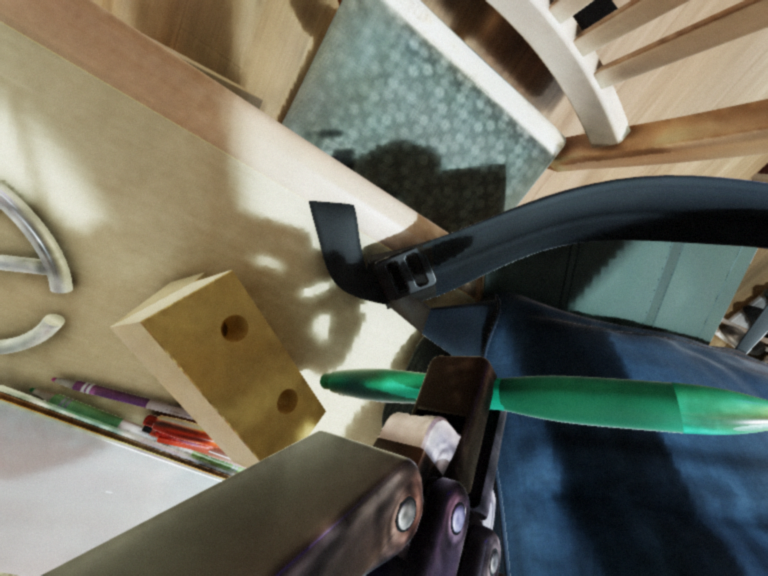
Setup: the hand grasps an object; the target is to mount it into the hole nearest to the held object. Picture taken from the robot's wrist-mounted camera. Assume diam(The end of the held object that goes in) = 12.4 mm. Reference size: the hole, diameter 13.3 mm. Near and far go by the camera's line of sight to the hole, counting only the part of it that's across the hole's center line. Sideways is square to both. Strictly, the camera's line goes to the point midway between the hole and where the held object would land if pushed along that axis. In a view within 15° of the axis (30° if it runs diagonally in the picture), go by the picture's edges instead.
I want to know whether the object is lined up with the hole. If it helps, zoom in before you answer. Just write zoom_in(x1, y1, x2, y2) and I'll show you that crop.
zoom_in(260, 300, 420, 460)
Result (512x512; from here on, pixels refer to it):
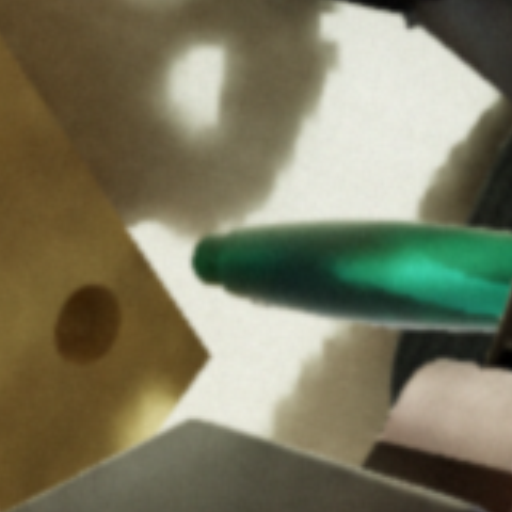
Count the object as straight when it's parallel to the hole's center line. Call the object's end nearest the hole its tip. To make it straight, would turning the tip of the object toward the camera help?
Yes
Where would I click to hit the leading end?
(208, 258)
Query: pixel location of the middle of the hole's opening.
(88, 324)
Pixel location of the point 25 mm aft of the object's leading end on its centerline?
(324, 267)
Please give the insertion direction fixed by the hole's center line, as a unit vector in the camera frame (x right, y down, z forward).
[-0.81, 0.13, 0.58]
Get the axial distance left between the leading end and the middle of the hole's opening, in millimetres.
30.1
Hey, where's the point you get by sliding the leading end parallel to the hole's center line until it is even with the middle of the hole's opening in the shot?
(89, 248)
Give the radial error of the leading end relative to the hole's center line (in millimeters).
12.7
